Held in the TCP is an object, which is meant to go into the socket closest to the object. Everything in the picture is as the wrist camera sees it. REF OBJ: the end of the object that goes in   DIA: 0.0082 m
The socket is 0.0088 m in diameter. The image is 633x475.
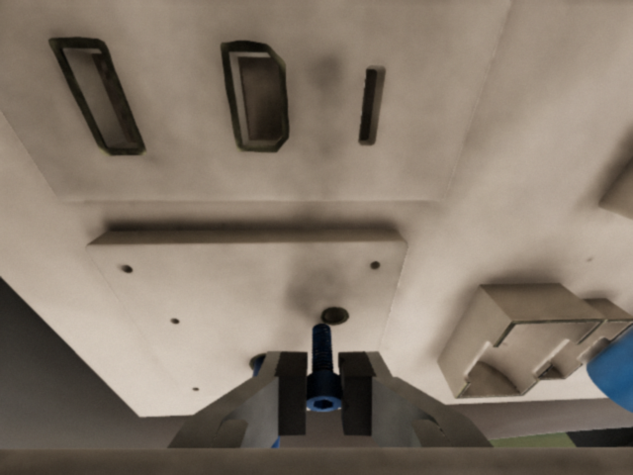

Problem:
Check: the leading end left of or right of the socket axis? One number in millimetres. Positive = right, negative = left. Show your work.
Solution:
Leading end at (321, 329), socket at (334, 316)
Gap along the axis ≈ 3.2 mm
Pushed straight in, it lands at (321, 322)
Its miss has a component of 14.2 px left
Scale that way ≈ 2.25 px/mm
Offset = 14.2 / 2.25 = 6.3 mm
Answer: -6.3

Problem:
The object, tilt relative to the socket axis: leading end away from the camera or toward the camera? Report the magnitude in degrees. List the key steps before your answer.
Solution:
If it were straight, the object would be seen about 55° from end-on
It's seen about 56° from end-on
Its back end leans 56 - 55 = 1° away from the camera, so its leading end points toward the camera
Answer: 1 degree toward

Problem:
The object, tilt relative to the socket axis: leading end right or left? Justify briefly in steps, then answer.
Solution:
Leading end at (321, 329)
20 mm back along its center line: (323, 378)
If it were straight, that would be at (324, 377)
The difference has a component of 1.7 px left
At about 2.75 px/mm, that's 1.7 / 2.75 = 0.6 mm
Its back end leans asin(0.6 / 20) = 2° that way, so its leading end points right
Answer: right

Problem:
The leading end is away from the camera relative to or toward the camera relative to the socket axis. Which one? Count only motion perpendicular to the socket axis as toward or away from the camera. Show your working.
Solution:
Leading end at (321, 329), socket at (334, 316)
Gap along the axis ≈ 3.2 mm
Pushed straight in, it lands at (321, 322)
Its miss has a component of 5.2 px away from the camera
Scale that way ≈ 1.44 px/mm
Offset = 5.2 / 1.44 = 3.6 mm
Answer: away
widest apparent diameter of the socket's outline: 20 px
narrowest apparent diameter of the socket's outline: 13 px
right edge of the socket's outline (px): (344, 315)
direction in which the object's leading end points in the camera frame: [-0.01, -0.56, 0.83]
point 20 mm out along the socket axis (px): (340, 362)
